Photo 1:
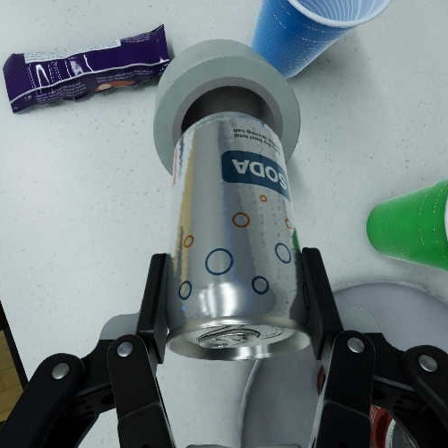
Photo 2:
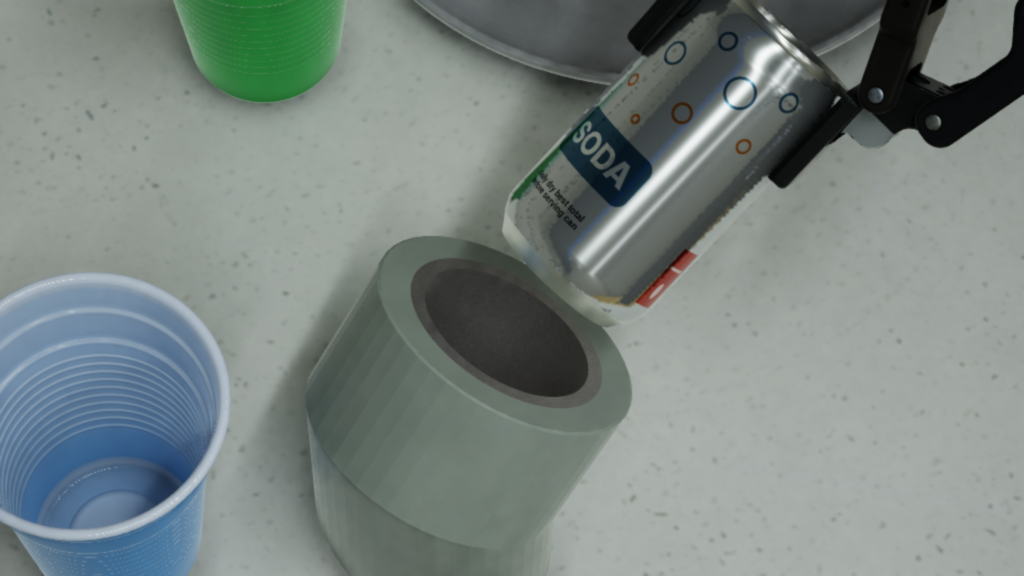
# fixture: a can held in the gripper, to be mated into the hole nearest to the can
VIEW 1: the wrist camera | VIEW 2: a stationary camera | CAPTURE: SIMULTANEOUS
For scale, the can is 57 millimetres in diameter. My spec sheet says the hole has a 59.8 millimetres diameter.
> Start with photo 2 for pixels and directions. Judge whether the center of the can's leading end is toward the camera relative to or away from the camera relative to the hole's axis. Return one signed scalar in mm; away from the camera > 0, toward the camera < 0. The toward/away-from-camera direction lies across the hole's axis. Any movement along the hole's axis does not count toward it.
-8
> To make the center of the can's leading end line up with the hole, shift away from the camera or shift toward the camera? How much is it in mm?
away, 8 mm
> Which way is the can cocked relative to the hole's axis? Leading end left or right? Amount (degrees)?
left, 9 degrees
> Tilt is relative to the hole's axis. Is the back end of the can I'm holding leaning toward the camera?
No.
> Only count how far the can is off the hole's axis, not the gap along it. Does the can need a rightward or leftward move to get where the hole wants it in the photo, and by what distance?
Leftward, 3 mm
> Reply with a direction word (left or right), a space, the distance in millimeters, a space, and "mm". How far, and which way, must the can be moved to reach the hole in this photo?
left 3 mm
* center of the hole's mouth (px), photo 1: (228, 134)
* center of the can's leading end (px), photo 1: (227, 144)
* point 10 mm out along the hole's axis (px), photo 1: (230, 140)
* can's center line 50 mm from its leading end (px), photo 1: (231, 221)
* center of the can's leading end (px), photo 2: (555, 278)
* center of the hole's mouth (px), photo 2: (507, 331)
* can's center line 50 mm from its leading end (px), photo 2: (663, 161)
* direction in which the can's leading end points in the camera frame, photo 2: [-0.67, 0.72, 0.17]
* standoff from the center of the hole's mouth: 30 mm
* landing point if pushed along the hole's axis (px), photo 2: (508, 347)
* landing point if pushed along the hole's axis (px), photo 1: (220, 123)
